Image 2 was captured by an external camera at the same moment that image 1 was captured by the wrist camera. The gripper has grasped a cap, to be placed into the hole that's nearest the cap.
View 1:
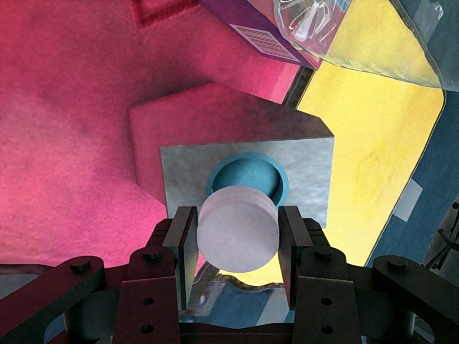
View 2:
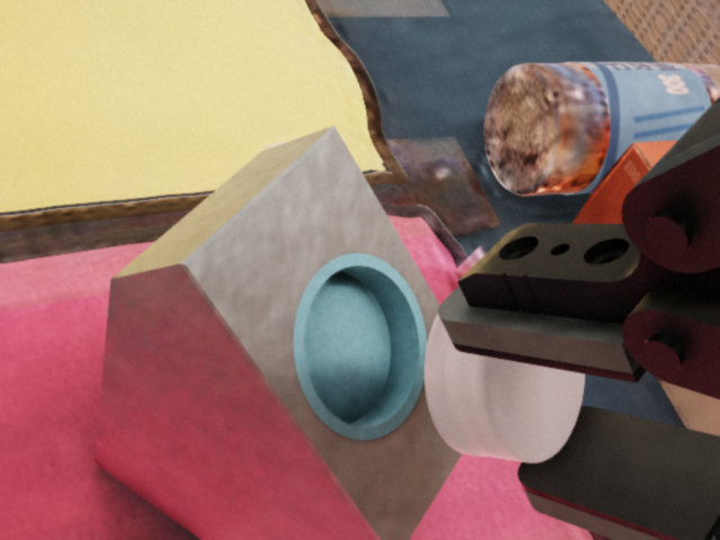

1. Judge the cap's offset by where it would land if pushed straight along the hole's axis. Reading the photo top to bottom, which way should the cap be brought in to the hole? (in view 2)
Toward the top
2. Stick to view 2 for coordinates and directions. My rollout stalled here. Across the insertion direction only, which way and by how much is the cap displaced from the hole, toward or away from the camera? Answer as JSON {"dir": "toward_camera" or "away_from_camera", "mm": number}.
{"dir": "away_from_camera", "mm": 3.1}
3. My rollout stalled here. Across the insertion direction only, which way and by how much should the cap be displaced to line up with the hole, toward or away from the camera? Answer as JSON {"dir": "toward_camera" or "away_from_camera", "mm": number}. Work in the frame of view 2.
{"dir": "toward_camera", "mm": 3.1}
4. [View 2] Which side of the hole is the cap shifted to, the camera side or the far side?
The far side, 3.1 mm.
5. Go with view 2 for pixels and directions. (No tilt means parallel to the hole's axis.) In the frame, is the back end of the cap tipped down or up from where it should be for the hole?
down
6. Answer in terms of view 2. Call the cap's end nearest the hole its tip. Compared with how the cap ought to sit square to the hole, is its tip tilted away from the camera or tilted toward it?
Toward it
